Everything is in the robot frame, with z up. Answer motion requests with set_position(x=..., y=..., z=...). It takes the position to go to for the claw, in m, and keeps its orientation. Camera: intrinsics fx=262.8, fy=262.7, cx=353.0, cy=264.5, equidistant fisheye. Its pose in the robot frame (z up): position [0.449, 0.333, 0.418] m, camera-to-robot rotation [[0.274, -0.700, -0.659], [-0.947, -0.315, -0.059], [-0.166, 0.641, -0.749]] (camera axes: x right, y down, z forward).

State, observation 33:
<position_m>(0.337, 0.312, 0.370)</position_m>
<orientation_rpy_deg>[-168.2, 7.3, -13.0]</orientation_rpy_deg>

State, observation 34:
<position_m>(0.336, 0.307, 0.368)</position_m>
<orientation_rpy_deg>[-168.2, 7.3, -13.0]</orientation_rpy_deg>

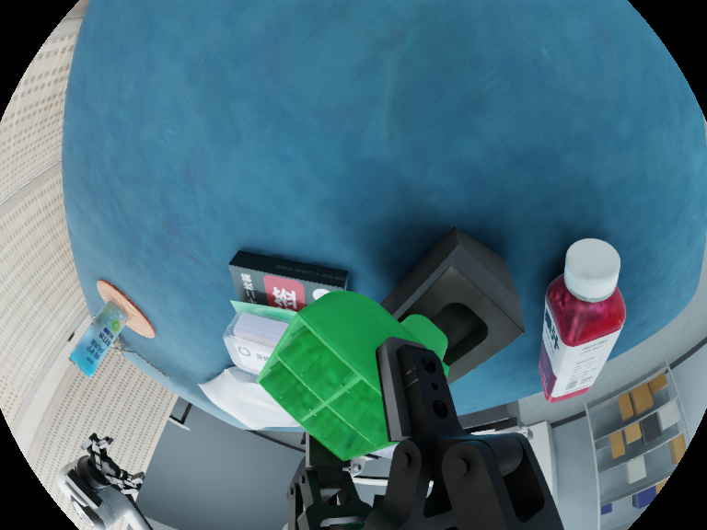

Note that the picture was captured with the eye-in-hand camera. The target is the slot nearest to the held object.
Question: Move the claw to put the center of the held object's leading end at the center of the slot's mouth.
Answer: set_position(x=0.351, y=0.292, z=0.366)

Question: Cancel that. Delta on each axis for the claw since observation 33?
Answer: (-0.001, -0.005, -0.002)
